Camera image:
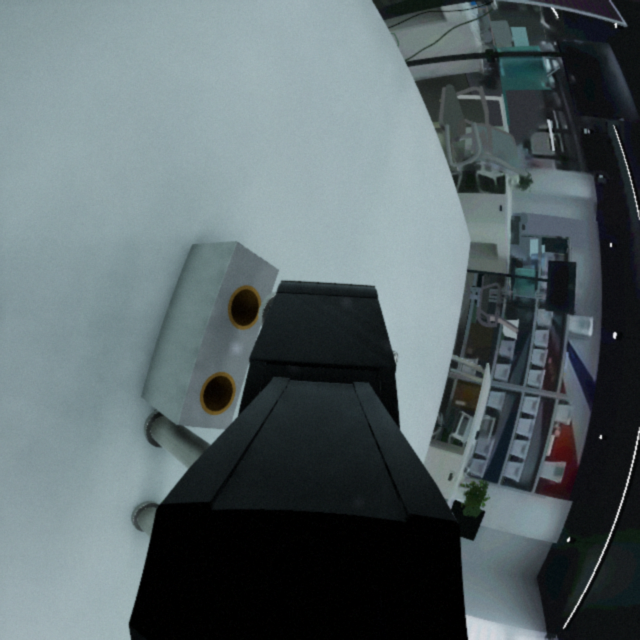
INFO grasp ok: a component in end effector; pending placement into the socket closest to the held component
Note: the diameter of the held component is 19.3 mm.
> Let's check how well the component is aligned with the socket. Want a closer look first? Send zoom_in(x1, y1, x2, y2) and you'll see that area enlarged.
zoom_in(170, 240, 320, 390)
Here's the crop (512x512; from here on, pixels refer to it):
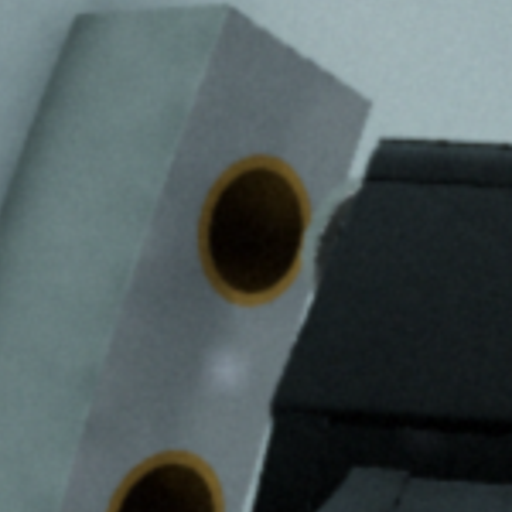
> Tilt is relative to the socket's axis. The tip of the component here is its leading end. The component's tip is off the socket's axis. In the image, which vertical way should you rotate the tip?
Down
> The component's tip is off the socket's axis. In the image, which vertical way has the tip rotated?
Up
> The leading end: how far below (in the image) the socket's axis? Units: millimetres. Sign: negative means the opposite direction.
-1.0
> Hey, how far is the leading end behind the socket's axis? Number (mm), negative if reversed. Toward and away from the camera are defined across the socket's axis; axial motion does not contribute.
-8.7
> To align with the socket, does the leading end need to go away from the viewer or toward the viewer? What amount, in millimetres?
8.7 mm away
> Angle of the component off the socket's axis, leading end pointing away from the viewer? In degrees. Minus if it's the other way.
3
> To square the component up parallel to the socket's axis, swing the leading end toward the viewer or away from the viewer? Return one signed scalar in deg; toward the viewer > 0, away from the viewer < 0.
3
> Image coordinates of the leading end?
(355, 240)
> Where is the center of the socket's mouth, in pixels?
(257, 231)
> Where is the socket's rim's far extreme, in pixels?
(301, 238)
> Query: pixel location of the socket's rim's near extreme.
(209, 223)
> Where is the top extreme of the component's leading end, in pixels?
(377, 174)
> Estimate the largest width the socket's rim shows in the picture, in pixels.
126
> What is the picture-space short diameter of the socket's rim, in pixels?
93
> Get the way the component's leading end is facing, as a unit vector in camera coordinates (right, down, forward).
[-0.73, -0.35, 0.59]
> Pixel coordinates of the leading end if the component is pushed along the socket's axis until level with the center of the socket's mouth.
(218, 218)
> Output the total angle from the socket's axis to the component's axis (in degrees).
13
